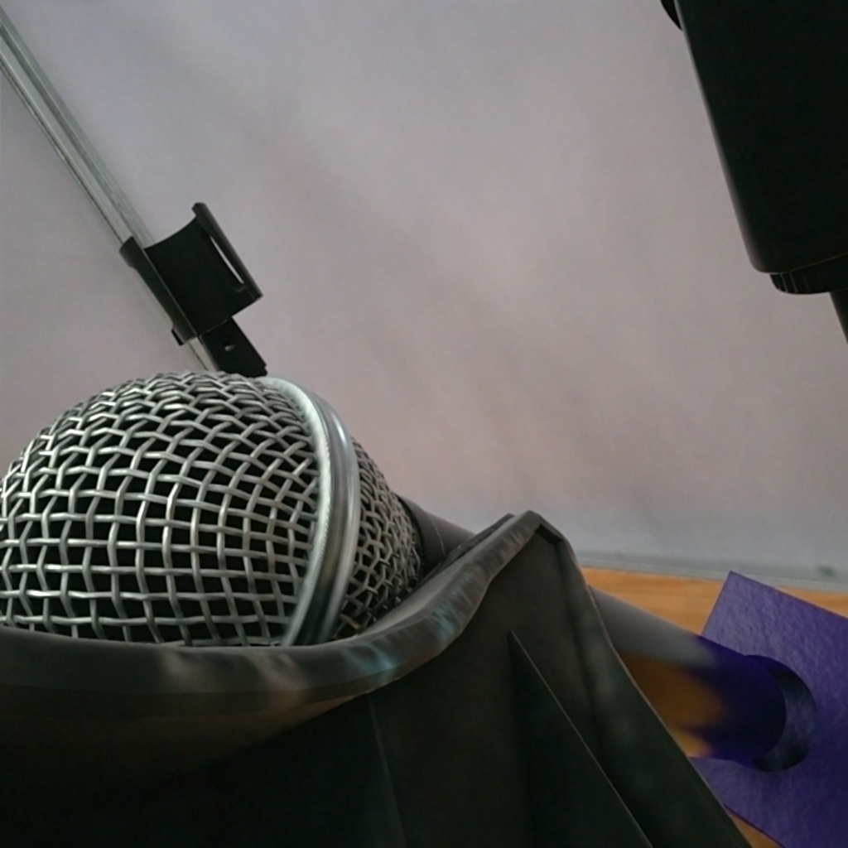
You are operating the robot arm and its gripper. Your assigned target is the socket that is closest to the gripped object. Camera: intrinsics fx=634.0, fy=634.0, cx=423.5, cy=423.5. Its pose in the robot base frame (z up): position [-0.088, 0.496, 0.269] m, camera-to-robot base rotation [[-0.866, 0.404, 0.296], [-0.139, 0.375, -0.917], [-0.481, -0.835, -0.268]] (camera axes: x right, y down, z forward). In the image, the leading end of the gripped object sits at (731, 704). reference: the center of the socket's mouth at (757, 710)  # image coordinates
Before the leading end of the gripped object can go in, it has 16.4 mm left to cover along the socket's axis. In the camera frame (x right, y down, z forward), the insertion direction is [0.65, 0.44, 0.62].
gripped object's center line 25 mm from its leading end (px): (705, 697)
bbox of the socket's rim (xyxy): [702, 654, 818, 771]
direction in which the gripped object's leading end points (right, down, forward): [0.65, 0.38, 0.65]
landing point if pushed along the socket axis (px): (746, 712)
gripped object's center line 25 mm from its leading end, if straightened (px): (704, 691)
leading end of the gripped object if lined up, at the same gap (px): (741, 703)
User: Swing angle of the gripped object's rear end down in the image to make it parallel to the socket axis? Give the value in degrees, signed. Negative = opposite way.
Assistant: -3.3
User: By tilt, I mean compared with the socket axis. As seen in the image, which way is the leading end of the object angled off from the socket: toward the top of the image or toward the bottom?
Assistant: top
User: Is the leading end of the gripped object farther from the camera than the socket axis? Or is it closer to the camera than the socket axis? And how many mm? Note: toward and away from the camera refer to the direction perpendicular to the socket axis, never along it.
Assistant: 3.0 mm farther
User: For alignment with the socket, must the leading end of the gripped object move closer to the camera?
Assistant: yes
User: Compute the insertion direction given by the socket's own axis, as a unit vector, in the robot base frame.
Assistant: [-0.20, -0.49, -0.85]
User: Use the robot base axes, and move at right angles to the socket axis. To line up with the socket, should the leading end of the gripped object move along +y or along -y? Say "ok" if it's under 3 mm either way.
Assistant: ok
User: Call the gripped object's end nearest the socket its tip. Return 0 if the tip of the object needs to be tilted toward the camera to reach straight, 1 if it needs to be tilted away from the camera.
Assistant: 0
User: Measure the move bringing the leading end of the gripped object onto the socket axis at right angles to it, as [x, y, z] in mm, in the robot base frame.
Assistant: [-3.5, 0.9, 0.3]
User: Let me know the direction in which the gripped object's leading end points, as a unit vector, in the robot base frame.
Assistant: [-0.22, -0.55, -0.81]
